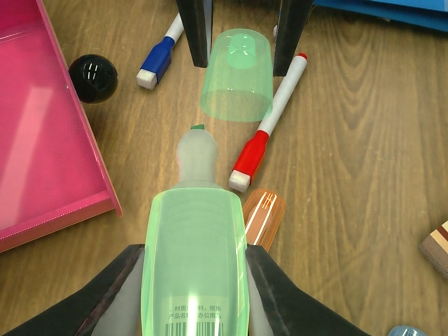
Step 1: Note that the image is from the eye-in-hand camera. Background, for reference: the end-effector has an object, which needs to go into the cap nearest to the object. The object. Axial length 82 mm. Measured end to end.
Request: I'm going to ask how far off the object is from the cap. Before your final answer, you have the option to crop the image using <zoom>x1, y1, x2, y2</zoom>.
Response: <zoom>90, 40, 320, 270</zoom>
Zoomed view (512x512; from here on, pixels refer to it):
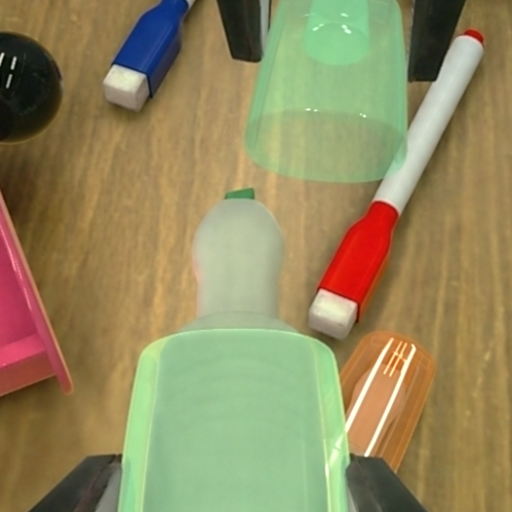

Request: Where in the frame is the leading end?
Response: (240, 189)

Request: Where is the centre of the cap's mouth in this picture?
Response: (324, 147)

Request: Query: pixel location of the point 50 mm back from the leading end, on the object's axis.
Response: (235, 474)

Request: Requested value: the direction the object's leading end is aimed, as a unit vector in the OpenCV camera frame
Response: [-0.02, -0.73, 0.69]

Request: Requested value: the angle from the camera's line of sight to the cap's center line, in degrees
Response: 43.5 deg

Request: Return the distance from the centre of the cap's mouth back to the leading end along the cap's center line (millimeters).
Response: 10.7 mm

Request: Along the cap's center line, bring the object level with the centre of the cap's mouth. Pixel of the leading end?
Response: (248, 139)

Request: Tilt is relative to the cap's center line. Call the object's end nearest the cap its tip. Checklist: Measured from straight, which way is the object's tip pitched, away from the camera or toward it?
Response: The tip is pitched 4.0° away from the camera.

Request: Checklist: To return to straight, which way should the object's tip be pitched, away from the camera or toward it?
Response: The tip should be pitched 4.0° toward the camera.

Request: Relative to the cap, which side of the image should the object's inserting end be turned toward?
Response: Right

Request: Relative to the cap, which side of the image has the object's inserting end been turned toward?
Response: Left
